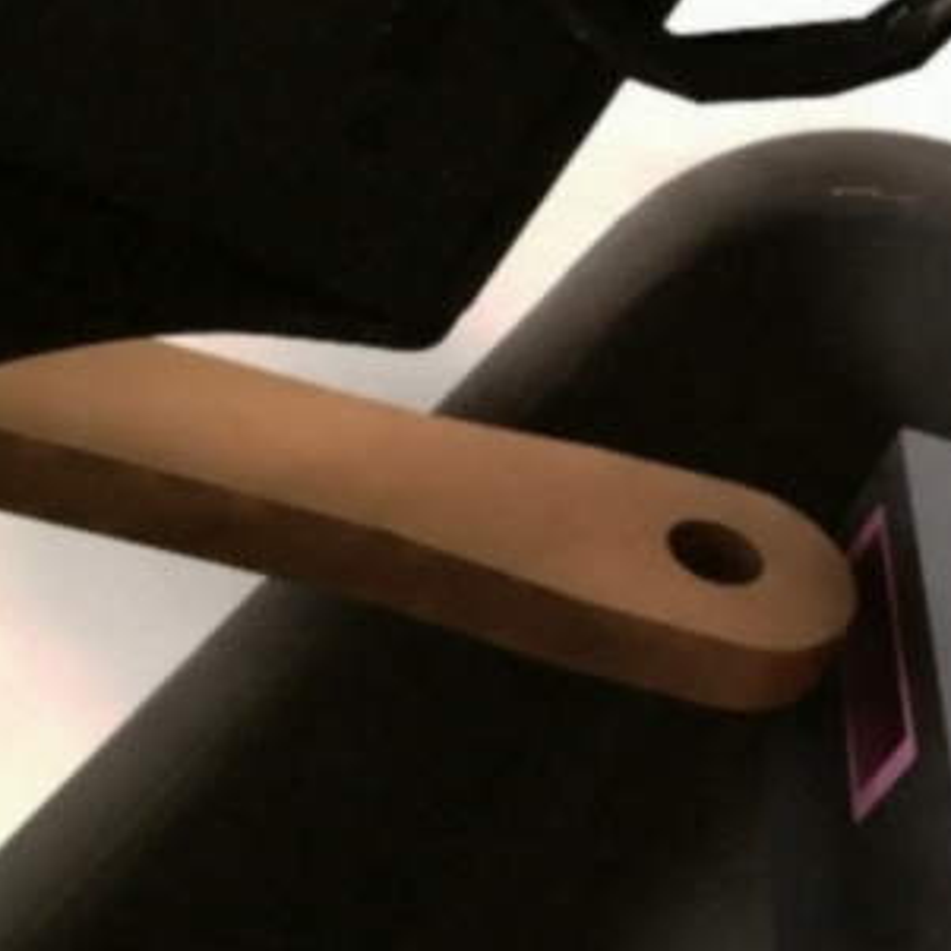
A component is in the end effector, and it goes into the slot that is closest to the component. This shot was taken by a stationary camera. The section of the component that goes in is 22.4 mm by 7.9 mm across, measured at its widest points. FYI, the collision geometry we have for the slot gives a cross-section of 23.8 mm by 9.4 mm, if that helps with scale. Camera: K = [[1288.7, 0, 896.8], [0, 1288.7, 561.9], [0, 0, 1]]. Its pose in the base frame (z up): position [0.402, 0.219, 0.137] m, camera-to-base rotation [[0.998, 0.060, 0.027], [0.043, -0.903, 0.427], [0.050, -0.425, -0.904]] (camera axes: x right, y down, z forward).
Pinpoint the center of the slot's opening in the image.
(869, 655)
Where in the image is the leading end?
(841, 618)
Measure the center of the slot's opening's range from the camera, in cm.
11.7 cm
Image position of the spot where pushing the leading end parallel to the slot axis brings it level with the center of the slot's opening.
(857, 622)
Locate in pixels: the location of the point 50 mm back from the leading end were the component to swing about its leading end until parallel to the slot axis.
(257, 480)
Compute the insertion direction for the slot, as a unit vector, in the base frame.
[0.91, 0.00, -0.42]
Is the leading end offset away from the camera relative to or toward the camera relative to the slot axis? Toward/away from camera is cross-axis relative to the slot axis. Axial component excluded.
Away
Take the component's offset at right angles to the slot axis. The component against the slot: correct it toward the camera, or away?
toward the camera
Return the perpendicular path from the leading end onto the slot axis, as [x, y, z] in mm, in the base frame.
[1.2, -4.2, 2.7]
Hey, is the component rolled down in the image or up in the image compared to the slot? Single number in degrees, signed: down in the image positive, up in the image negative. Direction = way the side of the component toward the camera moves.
-8
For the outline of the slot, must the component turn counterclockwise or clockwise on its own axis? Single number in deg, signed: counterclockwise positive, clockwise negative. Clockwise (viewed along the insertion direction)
-8
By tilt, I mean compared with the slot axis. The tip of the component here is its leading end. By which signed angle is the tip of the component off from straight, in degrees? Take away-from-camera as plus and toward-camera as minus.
-4°
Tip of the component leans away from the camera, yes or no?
No
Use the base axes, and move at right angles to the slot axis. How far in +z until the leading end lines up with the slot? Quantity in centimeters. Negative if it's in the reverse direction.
0.27
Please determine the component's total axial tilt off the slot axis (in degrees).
4°
